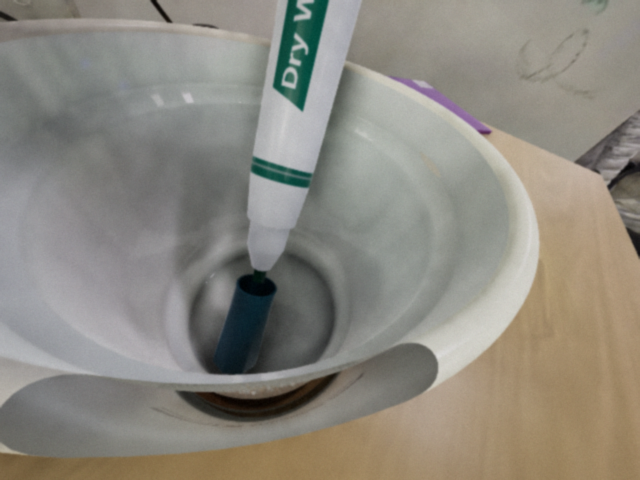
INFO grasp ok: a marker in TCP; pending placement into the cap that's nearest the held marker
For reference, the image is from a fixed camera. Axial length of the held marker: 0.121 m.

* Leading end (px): [258, 283]
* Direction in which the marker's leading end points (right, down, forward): [-0.28, 0.90, 0.33]
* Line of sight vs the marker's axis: 56°
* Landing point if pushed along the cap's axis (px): [258, 285]
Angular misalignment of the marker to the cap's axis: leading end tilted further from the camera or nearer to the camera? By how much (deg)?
Further, 1°
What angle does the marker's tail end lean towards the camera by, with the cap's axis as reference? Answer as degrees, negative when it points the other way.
1
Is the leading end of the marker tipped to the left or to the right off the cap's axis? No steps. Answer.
Right
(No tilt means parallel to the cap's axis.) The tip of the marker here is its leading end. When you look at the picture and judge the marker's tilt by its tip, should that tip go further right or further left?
The tip should go further left.
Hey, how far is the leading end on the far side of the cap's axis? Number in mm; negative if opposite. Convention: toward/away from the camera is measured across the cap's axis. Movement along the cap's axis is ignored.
0.1
